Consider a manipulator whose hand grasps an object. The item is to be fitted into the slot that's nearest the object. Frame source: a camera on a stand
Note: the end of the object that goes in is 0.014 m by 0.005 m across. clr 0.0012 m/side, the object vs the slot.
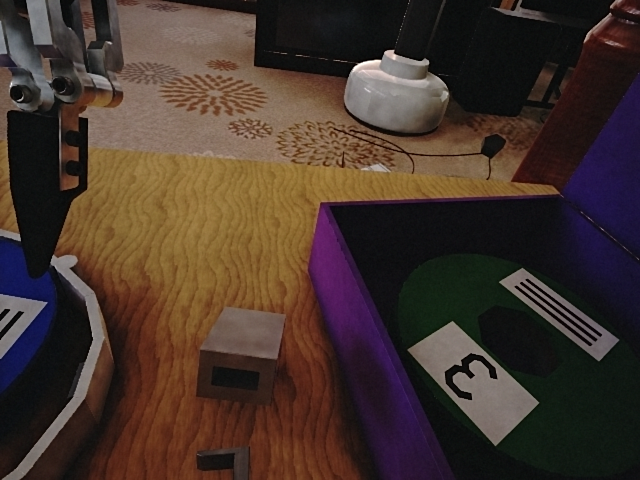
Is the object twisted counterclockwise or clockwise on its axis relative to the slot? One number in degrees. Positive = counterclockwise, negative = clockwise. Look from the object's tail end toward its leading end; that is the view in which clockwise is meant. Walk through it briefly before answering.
Across its leading end, its midline runs from (197, 457) to (249, 452)
Matched to the slot, that would run from (197, 455) to (249, 454)
So it's rolled about 5° counterclockwise
So: 5
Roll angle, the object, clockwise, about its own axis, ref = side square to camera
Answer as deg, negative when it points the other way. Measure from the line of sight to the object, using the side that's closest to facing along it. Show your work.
Across its leading end, its midline runs from (197, 457) to (249, 452)
Square to the camera, that would run from (197, 455) to (249, 454)
So it's rolled about 5° counterclockwise
So: -5
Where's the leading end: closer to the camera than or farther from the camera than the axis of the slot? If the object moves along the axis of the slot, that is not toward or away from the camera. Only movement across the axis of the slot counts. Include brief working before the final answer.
Leading end at (223, 455), slot at (235, 378)
Gap along the axis ≈ 32.2 mm
Pushed straight in, it lands at (245, 385)
Its miss has a component of 3.7 px farther from the camera
Scale that way ≈ 2.51 px/mm
Offset = 3.7 / 2.51 = 1.5 mm
So: Farther
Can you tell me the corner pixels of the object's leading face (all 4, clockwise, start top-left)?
(196, 449), (249, 445), (249, 460), (197, 464)
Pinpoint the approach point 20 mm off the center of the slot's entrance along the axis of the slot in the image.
(221, 416)
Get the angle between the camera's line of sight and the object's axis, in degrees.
42
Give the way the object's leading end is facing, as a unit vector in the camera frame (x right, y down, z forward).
[-0.16, -0.23, 0.96]
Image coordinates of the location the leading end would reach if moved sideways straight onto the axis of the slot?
(210, 446)
